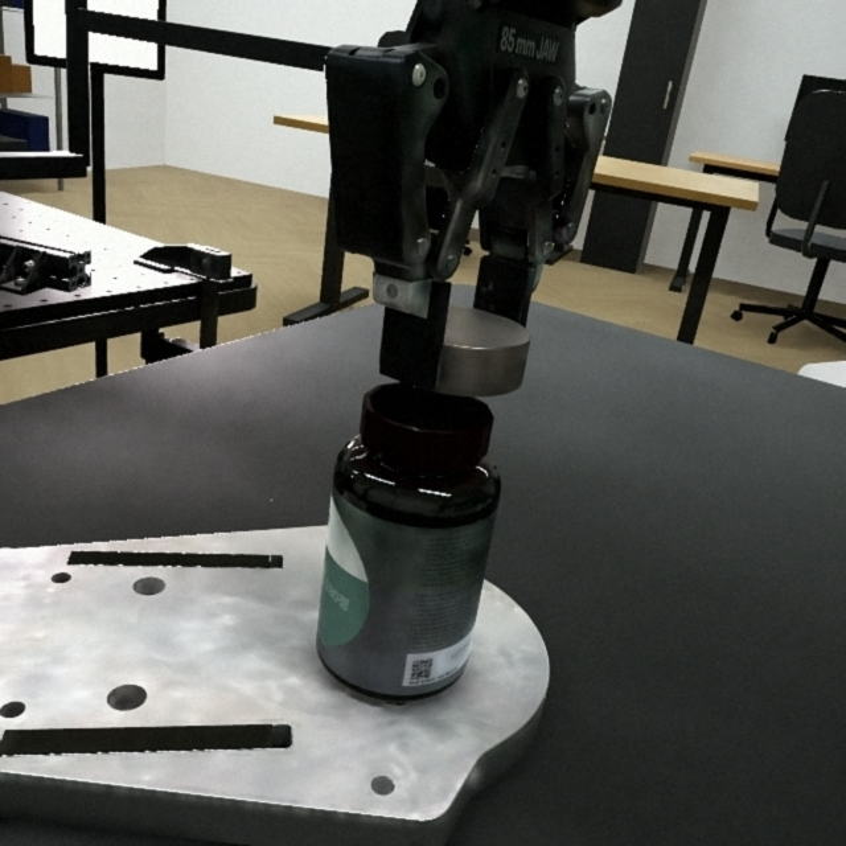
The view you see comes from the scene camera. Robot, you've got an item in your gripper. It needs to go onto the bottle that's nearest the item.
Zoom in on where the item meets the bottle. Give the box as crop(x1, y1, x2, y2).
crop(270, 280, 560, 570)
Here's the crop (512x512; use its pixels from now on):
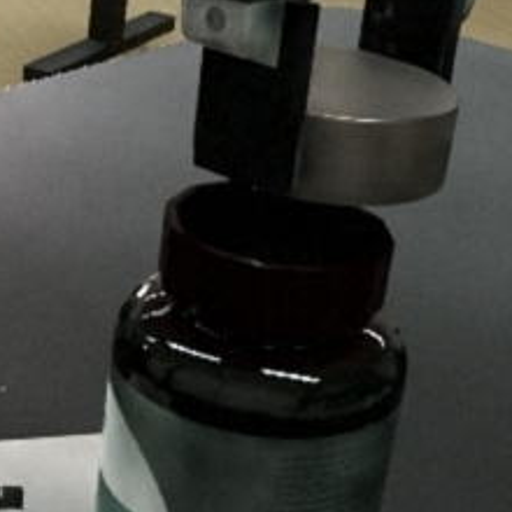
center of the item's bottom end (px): [318, 158]
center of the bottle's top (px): [280, 222]
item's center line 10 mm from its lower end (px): [325, 113]
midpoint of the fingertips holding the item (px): [321, 165]
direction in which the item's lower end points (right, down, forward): [-0.13, 0.91, 0.38]
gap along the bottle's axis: 10.5 mm
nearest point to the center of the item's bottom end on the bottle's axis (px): [287, 175]
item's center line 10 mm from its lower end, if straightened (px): [325, 114]
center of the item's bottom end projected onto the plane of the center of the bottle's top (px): [311, 204]

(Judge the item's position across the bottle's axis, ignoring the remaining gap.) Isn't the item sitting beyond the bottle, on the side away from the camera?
Yes

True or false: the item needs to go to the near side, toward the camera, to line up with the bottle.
True
